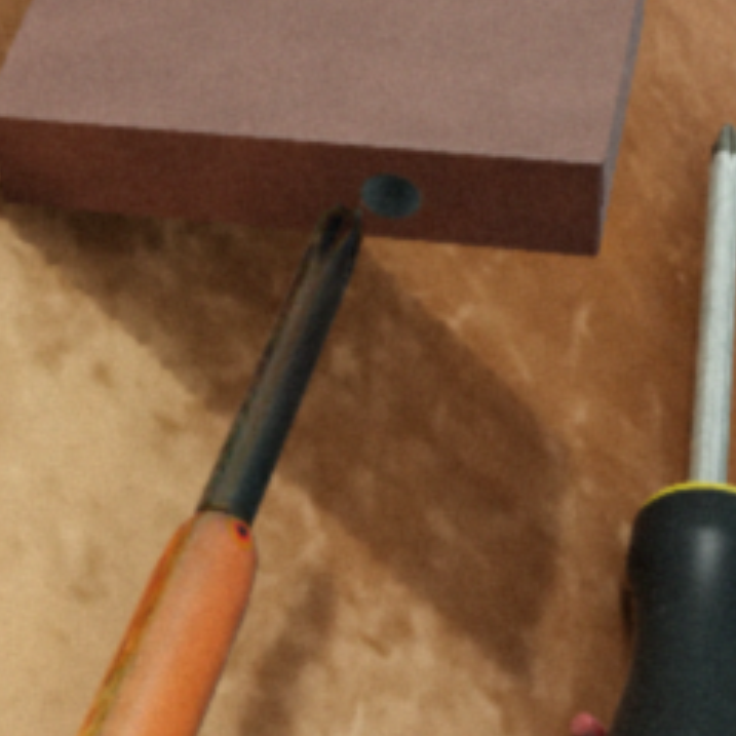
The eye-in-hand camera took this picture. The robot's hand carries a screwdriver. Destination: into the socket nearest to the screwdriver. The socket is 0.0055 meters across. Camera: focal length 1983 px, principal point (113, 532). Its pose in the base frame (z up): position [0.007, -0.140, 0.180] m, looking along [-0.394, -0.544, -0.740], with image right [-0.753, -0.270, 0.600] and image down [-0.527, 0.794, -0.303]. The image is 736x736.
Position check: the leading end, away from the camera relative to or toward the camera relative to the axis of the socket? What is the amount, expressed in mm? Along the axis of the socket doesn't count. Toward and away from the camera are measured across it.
toward, 3 mm
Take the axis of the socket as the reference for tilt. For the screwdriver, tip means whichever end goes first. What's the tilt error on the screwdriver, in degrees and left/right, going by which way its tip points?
5° right
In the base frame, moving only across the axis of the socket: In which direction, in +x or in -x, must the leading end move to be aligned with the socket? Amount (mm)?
-x, 4 mm
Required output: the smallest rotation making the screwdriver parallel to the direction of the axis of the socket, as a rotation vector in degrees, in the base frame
[3, 0, 4]
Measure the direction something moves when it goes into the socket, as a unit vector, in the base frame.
[0.00, -1.00, 0.00]
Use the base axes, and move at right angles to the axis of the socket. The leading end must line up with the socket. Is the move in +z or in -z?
-z
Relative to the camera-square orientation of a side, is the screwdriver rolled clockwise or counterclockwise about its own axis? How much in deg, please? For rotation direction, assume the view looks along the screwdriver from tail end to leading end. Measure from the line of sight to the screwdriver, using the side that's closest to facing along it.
counterclockwise, 19°
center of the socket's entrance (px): (390, 196)
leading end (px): (349, 213)
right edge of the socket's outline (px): (419, 204)
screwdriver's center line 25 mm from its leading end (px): (263, 415)
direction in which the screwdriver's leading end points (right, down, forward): [0.35, -0.77, 0.53]
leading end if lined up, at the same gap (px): (377, 245)
